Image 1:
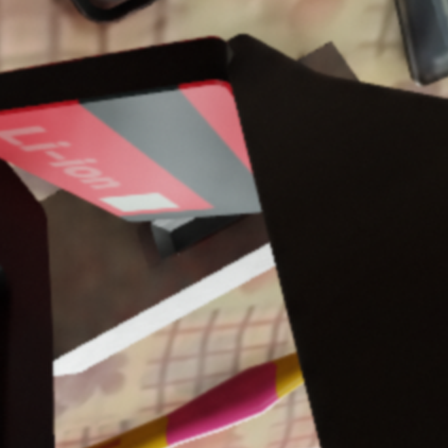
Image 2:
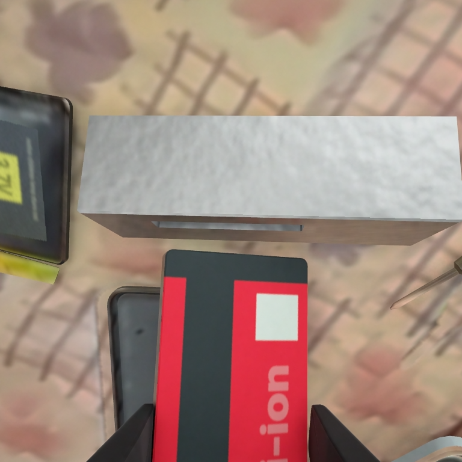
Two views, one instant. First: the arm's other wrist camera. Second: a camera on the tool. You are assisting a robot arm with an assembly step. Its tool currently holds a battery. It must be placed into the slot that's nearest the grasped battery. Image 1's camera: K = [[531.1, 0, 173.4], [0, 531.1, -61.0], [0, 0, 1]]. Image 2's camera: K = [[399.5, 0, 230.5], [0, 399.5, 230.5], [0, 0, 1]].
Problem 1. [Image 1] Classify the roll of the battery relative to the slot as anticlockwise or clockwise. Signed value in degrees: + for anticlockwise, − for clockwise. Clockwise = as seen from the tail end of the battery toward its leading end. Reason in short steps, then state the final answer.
Across its leading end, its midline runs from (215, 184) to (216, 216)
Matched to the slot, that would run from (210, 186) to (222, 214)
So it's rolled about 22° clockwise
=> -22

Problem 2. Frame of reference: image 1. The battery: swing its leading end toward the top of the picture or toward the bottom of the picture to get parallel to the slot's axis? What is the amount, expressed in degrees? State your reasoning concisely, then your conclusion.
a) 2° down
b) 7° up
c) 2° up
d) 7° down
Leading end at (216, 200)
50 mm back along its center line: (116, 119)
If it were straight, that would be at (122, 131)
The difference has a component of 13.2 px toward the top of the picture
At about 7.29 px/mm, that's 13.2 / 7.29 = 1.8 mm
Its tail end leans asin(1.8 / 50) = 2° that way, so its leading end points toward the bottom of the picture
=> c

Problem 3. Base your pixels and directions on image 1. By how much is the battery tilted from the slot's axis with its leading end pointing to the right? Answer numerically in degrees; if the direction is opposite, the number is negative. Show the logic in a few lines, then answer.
Leading end at (216, 200)
50 mm back along its center line: (116, 119)
If it were straight, that would be at (122, 131)
The difference has a component of 7.2 px to the left
At about 6.67 px/mm, that's 7.2 / 6.67 = 1.1 mm
Its tail end leans asin(1.1 / 50) = 1° that way, so its leading end points to the right
=> 1

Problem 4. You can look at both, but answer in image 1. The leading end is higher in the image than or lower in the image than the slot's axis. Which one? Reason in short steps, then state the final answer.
Leading end at (216, 200), slot at (236, 197)
Gap along the axis ≈ 7.8 mm
Pushed straight in, it lands at (225, 206)
Its miss has a component of 8.5 px toward the bottom of the picture
Scale that way ≈ 4.97 px/mm
Offset = 8.5 / 4.97 = 1.7 mm
=> Lower

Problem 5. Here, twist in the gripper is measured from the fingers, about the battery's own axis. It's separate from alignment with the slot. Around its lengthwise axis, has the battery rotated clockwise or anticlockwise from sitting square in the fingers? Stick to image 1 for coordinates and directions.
Clockwise

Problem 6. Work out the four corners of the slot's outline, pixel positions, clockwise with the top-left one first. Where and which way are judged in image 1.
(149, 223), (307, 137), (326, 170), (161, 260)

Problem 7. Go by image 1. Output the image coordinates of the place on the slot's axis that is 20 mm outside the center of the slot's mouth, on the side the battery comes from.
(212, 177)

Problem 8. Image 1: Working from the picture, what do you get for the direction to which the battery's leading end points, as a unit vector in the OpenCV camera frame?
[0.34, 0.59, 0.74]

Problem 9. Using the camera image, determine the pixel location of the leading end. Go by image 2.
(237, 254)

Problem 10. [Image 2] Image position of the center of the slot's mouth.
(227, 226)

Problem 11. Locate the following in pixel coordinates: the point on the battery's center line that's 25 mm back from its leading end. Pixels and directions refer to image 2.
(234, 351)

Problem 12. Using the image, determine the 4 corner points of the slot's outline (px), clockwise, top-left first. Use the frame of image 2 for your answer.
(150, 221), (304, 225), (301, 231), (158, 227)

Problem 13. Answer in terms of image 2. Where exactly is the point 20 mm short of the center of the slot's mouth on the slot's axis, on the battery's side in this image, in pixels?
(224, 300)

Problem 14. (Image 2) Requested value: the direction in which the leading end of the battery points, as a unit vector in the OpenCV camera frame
[0.03, -0.99, 0.17]

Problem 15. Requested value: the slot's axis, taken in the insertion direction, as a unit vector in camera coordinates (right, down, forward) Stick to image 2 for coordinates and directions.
[0.04, -0.98, 0.21]

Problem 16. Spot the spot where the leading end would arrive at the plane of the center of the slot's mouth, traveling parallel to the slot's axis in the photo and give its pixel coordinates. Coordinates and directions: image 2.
(238, 226)

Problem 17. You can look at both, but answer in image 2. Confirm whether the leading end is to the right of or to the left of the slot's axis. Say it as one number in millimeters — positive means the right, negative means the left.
3.0

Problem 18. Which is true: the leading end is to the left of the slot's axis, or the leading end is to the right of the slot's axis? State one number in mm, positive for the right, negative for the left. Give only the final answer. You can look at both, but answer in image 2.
3.0
